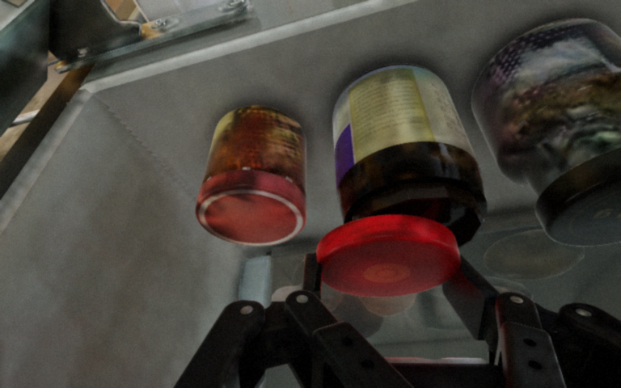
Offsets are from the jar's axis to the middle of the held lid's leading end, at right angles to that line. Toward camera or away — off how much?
7 mm away from the camera.
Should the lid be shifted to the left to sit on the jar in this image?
No
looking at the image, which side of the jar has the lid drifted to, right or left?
left
